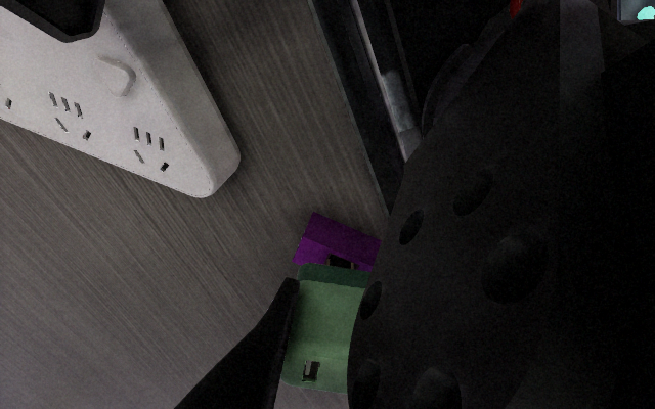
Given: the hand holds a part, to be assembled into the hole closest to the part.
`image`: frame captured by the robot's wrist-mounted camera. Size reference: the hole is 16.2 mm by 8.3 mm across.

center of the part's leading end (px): (339, 264)
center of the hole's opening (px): (341, 264)
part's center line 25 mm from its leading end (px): (338, 299)
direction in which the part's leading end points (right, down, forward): [0.06, -0.48, 0.87]
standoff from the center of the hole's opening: 6.8 mm
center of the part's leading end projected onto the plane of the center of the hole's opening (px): (341, 256)
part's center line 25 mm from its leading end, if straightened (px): (331, 299)

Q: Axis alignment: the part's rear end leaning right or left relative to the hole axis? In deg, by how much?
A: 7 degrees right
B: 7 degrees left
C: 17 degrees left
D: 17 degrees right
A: A

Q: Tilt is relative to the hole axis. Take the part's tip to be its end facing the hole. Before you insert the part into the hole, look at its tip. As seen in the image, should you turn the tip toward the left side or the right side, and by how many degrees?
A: The right side, 7 degrees

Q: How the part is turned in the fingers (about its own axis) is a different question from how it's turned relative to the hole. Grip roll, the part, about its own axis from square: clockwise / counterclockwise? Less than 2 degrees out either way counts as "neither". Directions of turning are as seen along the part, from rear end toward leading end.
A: counterclockwise

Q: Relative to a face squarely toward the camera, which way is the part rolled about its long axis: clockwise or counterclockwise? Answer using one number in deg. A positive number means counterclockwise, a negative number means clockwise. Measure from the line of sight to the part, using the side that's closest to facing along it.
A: -8

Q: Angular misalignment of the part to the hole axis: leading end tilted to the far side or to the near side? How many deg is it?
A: far side, 2 degrees

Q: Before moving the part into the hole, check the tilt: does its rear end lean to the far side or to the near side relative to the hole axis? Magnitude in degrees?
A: near side, 2 degrees

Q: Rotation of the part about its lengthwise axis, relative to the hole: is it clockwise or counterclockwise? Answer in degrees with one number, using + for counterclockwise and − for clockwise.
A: 13

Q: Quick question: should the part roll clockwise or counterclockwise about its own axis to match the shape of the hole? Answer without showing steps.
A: clockwise

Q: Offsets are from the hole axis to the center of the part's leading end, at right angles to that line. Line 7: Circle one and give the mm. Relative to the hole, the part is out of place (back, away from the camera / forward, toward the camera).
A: Forward, toward the camera, 5.7 mm

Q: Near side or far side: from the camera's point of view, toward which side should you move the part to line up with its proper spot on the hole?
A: Far side
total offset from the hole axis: 5.8 mm
